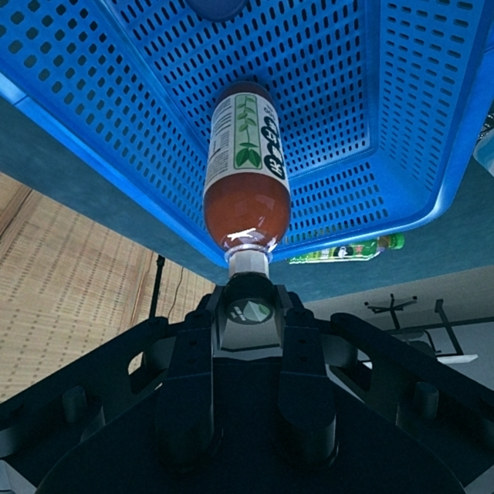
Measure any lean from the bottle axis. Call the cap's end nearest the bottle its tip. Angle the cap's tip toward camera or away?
toward
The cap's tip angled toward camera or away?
away
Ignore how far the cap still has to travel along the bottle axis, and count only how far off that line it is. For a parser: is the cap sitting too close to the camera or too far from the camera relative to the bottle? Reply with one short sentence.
It is too far from the camera.
